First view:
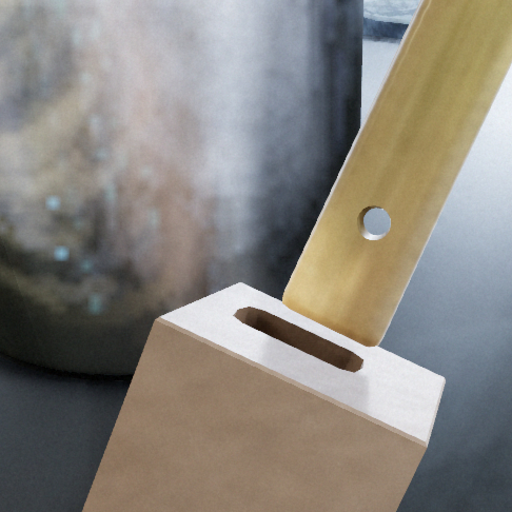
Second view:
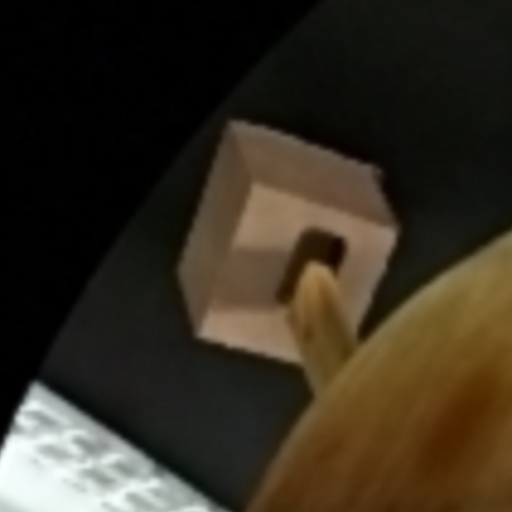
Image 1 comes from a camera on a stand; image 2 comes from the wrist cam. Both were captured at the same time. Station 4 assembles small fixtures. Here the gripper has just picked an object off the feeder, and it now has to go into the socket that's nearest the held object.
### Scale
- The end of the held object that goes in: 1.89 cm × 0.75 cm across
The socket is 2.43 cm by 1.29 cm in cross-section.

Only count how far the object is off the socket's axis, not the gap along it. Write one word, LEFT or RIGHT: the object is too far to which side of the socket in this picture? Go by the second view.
LEFT

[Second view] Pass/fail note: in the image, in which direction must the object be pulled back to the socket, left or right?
Right

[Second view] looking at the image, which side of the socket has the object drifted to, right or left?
left

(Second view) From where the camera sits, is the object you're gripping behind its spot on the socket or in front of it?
Behind

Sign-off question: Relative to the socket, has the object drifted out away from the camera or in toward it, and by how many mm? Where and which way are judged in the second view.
Out away from the camera, 2.4 mm

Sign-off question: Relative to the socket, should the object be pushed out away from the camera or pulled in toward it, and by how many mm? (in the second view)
In toward the camera, 2.4 mm
